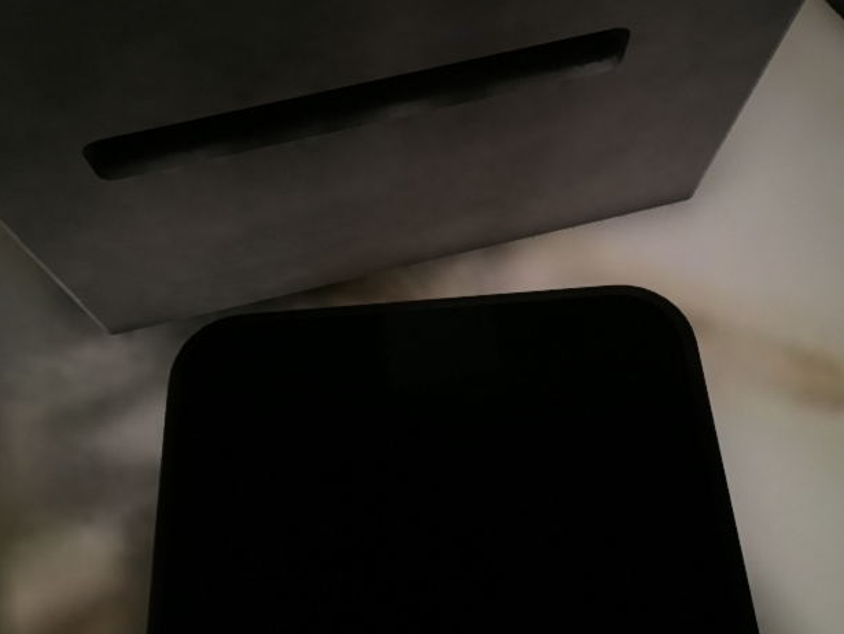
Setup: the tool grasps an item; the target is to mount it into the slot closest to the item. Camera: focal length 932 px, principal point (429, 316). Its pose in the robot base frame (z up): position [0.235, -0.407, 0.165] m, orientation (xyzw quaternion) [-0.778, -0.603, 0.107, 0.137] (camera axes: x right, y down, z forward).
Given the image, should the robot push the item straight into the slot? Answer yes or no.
No. Swing the item's tail end 10° right and 10° farther from the camera, pivoting on its leading end. Twist it 2° clockwise, as seen from its tail end. Move the item 1.0 mm left and 19.2 mm closer to the camera. Then push it straight in.
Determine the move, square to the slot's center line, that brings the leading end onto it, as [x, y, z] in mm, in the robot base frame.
[0.0, -2.6, 19.0]
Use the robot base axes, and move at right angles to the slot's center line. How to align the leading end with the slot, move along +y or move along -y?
-y
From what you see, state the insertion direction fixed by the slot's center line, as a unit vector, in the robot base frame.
[-1.00, 0.00, 0.00]
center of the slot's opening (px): (364, 104)
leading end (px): (427, 309)
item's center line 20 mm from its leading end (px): (435, 439)
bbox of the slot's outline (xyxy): [76, 24, 634, 183]
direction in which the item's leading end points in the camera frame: [-0.05, -0.88, 0.48]
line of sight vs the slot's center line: 57°
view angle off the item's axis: 61°
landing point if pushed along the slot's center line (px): (389, 170)
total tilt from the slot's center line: 14°
